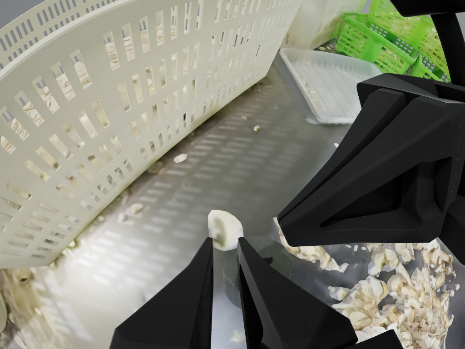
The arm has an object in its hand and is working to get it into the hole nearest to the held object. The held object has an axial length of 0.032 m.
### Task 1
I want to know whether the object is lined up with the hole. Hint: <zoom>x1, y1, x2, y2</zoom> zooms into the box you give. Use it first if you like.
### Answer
<zoom>130, 170, 300, 340</zoom>
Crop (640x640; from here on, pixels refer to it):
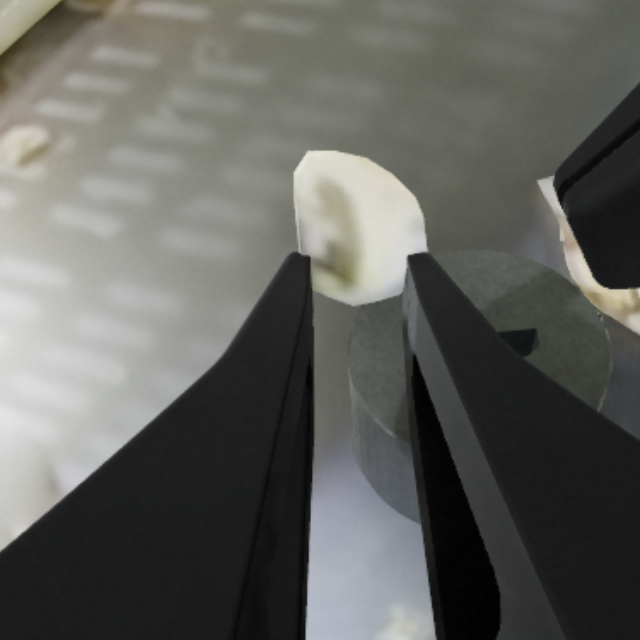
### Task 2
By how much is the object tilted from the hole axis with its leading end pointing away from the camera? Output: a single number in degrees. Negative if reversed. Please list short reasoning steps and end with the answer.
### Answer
Leading end at [373, 299]
30 mm back along its center line: [340, 159]
If it were straight, that would be at [368, 152]
The difference has a component of 7.3 px nearer to the camera
At about 5.59 px/mm, that's 7.3 / 5.59 = 1.3 mm
Its tail end leans asin(1.3 / 30) = 2° that way, so its leading end points further from the camera
Final answer: 2
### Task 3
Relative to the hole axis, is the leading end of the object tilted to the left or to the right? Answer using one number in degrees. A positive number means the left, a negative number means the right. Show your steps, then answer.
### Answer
Leading end at [373, 299]
30 mm back along its center line: [340, 159]
If it were straight, that would be at [368, 152]
The difference has a component of 27.6 px to the left
At about 8.11 px/mm, that's 27.6 / 8.11 = 3.4 mm
Its tail end leans asin(3.4 / 30) = 7° that way, so its leading end points to the right
Final answer: -7
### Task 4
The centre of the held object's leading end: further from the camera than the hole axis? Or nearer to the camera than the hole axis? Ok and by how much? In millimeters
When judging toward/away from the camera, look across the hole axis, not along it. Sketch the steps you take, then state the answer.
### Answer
Leading end at [373, 299], hole at [481, 347]
Gap along the axis ≈ 29.6 mm
Pushed straight in, it lands at [376, 398]
Its miss has a component of 56.8 px nearer to the camera
Scale that way ≈ 4.59 px/mm
Offset = 56.8 / 4.59 = 12.4 mm
Final answer: Nearer, 12.4 mm
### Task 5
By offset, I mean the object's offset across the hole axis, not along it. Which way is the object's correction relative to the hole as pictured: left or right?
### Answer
Right
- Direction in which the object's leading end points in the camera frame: [0.12, 0.82, 0.57]
